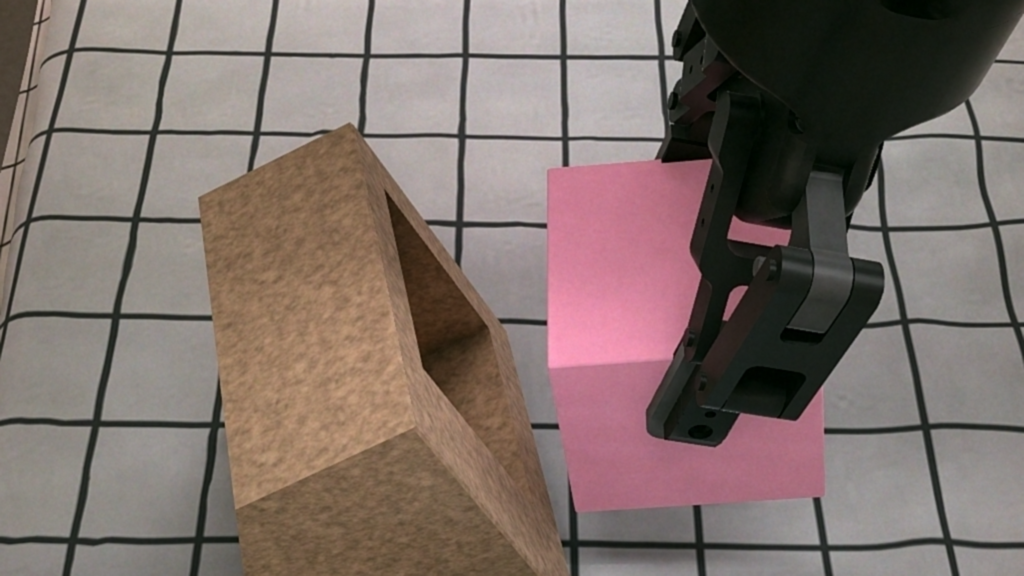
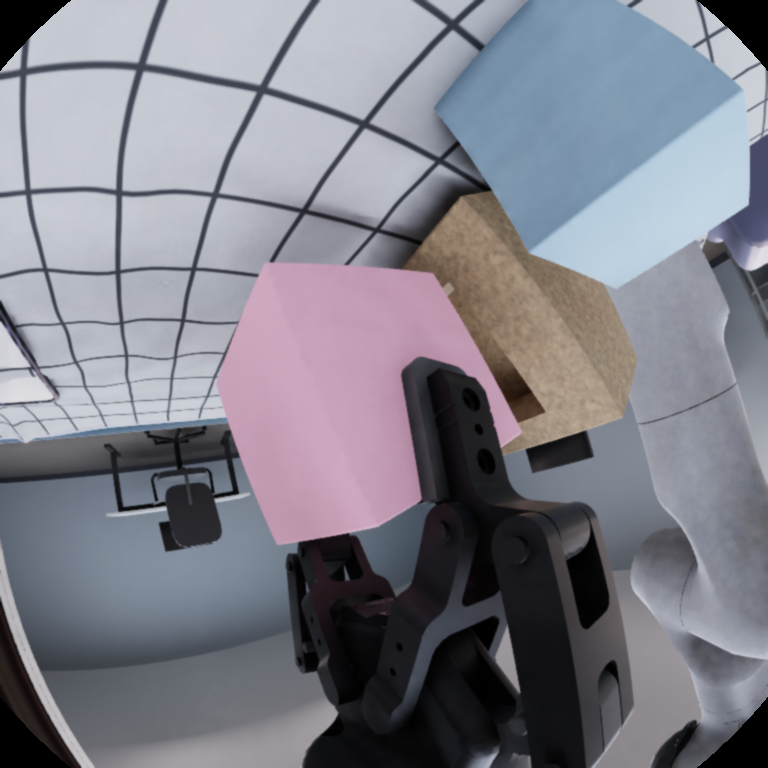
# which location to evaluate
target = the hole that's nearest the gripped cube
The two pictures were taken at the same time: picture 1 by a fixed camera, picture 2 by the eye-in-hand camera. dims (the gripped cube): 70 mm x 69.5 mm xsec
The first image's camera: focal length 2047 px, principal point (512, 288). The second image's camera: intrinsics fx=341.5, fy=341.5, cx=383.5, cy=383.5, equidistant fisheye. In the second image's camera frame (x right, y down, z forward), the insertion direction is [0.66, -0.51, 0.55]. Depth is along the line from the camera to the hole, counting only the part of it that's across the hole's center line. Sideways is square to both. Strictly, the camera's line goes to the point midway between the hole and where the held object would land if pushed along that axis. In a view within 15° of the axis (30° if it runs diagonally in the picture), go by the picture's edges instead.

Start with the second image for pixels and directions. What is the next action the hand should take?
Swing the gripped cube's tail end 16° toward the bottom of the picture and 14° further from the camera, pivoting on its leading end. Turn it 2° clockwise, as seen from its tail end. Move the gripped cube 6.3 mm toward the bottom of the picture and 9.2 mm further from the camera. Then slide it straight in.
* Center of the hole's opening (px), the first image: (458, 346)
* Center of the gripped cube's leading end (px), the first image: (561, 341)
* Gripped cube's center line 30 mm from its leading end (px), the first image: (667, 334)
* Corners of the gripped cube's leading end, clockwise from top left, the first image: (546, 167), (573, 320), (575, 513), (547, 367)
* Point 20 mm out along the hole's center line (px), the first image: (521, 316)
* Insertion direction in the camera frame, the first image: [-0.89, 0.42, 0.18]
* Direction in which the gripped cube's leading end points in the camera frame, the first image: [-0.99, 0.07, 0.11]
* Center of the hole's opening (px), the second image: (452, 377)
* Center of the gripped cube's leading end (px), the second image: (418, 389)
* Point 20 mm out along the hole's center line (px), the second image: (428, 399)
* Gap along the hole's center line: 27.5 mm
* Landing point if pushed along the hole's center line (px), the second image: (453, 359)
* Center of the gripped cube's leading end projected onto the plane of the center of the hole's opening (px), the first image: (474, 381)
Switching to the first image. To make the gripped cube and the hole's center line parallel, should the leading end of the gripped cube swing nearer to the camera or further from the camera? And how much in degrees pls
Further, 5°
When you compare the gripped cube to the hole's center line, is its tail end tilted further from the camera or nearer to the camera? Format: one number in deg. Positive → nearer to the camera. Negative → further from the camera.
-5
